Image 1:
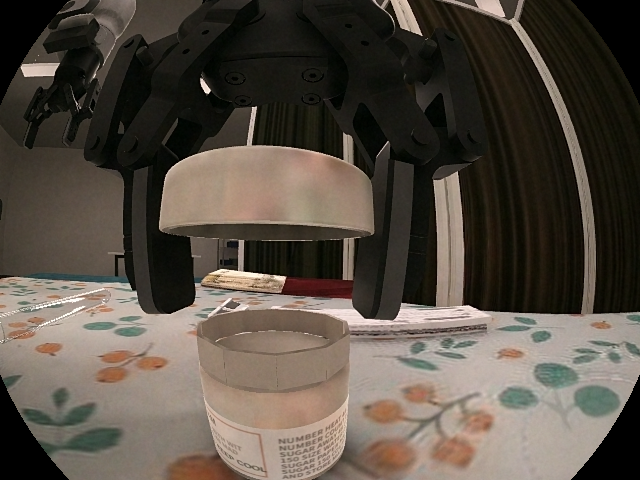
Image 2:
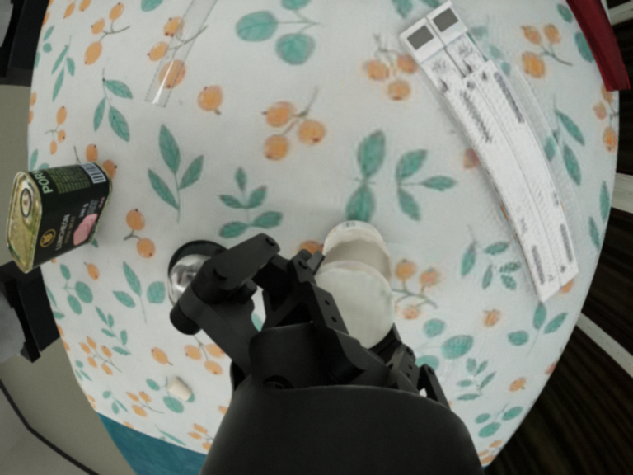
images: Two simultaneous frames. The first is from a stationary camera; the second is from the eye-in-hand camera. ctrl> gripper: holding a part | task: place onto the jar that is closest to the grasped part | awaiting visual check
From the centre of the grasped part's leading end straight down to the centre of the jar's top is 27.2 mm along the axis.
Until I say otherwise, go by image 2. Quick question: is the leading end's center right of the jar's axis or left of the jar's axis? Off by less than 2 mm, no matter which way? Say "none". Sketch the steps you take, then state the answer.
Leading end at (345, 304), jar at (357, 272)
Gap along the axis ≈ 27.2 mm
Pushed straight on, it lands at (345, 284)
Its miss has a component of 12.9 px left
Scale that way ≈ 1.52 px/mm
Offset = 12.9 / 1.52 = 8.5 mm
Final answer: Left

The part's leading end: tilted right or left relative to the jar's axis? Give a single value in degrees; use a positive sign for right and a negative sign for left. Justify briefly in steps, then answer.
Leading end at (345, 304)
10 mm back along its center line: (345, 313)
If it were straight, that would be at (345, 313)
The difference has a component of 0.2 px left
At about 1.82 px/mm, that's 0.2 / 1.82 = 0.1 mm
Its back end leans asin(0.1 / 10) = 1° that way, so its leading end points right
Final answer: 1

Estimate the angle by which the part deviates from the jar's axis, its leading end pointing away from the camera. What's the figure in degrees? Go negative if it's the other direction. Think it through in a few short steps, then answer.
Leading end at (345, 304)
10 mm back along its center line: (345, 313)
If it were straight, that would be at (345, 313)
The difference has a component of 0.1 px away from the camera
At about 1.55 px/mm, that's 0.1 / 1.55 = 0.1 mm
Its back end leans asin(0.1 / 10) = 1° that way, so its leading end points toward the camera
Final answer: -1

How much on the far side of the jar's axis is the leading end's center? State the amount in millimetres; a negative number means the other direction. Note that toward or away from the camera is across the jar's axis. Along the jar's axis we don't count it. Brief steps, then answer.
Image 2: leading end at (345, 304), jar at (357, 272)
Image 1: leading end at (266, 235), jar at (272, 324)
Let g be the gap along the axis, d the offset away from image 2's camera, and s the offset to the right in image 2
s ≈ -8.5 mm
In image 2 it looks 17.2 mm out along the axis: 0.39 g + 0.92 d + 0.05 s = 17.2
In image 1 it looks 22.9 mm out along the axis: 0.96 g - 0.22 d + 0.18 s = 22.9
Solving: g = 27.2 mm, d = 7.6 mm
Final answer: 7.6
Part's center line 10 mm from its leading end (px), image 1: (267, 197)
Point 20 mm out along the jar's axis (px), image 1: (272, 261)
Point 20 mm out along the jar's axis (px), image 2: (358, 285)
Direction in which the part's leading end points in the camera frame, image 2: [0.09, -0.28, 0.96]
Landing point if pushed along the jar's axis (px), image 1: (267, 336)
